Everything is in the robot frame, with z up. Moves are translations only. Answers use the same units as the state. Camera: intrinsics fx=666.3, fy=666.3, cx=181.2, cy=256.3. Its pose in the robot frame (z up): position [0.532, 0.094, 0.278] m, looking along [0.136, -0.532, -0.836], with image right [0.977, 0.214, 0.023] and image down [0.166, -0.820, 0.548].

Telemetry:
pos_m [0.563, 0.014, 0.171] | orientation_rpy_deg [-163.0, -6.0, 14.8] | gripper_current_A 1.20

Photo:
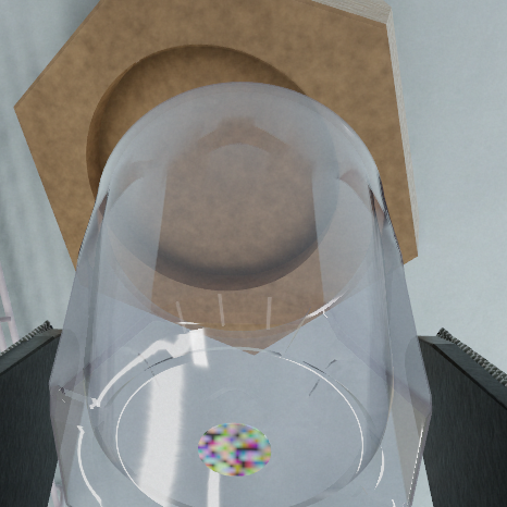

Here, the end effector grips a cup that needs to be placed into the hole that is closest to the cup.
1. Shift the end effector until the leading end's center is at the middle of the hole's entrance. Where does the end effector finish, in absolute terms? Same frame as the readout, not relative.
[0.556, 0.011, 0.140]
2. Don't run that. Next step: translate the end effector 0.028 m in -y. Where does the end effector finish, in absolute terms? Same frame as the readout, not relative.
[0.563, -0.014, 0.171]
